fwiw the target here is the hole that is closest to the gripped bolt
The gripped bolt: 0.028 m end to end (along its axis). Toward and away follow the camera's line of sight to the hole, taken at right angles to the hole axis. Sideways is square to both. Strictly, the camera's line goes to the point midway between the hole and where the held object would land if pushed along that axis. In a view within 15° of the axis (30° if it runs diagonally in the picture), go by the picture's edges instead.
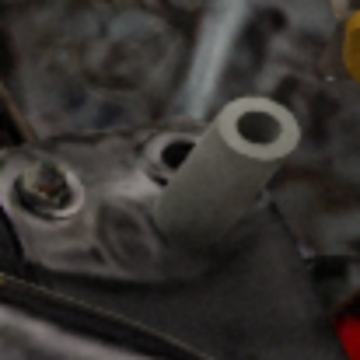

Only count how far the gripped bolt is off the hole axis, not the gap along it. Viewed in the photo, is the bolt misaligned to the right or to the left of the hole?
Right
